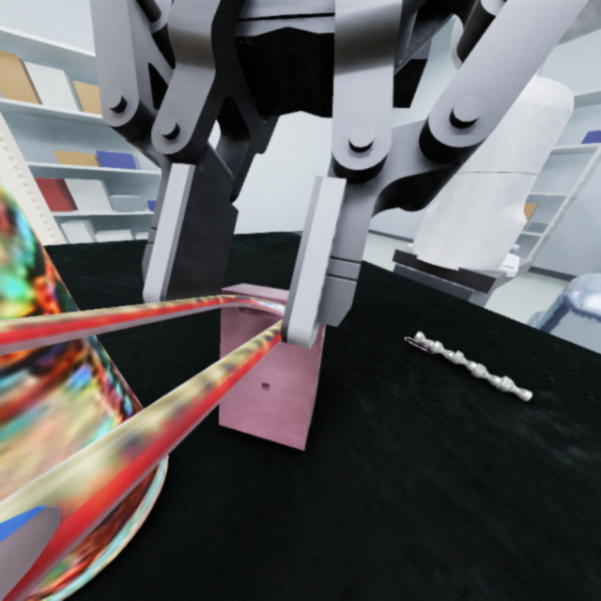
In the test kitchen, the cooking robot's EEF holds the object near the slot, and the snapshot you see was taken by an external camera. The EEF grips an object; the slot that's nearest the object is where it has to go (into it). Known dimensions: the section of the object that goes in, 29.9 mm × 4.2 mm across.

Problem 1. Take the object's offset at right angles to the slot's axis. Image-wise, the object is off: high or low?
High
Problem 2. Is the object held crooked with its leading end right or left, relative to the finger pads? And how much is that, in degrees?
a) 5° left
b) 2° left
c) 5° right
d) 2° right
b
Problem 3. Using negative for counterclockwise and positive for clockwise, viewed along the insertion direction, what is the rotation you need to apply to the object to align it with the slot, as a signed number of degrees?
-4°
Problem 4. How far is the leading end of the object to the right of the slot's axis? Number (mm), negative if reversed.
1
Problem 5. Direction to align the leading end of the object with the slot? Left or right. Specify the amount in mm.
left, 1 mm
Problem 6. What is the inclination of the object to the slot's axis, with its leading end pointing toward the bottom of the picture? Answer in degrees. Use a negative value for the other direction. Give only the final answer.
6
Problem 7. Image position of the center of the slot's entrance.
(272, 313)
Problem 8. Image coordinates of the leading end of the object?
(269, 305)
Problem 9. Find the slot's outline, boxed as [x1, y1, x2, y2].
[238, 301, 308, 325]
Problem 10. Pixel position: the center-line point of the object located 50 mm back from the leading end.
(156, 348)
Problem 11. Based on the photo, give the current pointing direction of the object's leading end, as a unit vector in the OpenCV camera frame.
[0.17, -0.10, 0.98]
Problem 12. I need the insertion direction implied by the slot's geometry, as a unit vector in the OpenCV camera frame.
[0.21, -0.21, 0.95]
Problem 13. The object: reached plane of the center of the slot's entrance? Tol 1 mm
no
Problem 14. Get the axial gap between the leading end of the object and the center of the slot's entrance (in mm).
5 mm
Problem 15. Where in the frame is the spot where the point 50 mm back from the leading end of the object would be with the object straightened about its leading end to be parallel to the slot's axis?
(150, 381)
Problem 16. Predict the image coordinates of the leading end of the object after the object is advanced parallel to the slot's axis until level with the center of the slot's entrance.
(273, 302)
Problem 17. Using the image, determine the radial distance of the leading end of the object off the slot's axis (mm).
5 mm
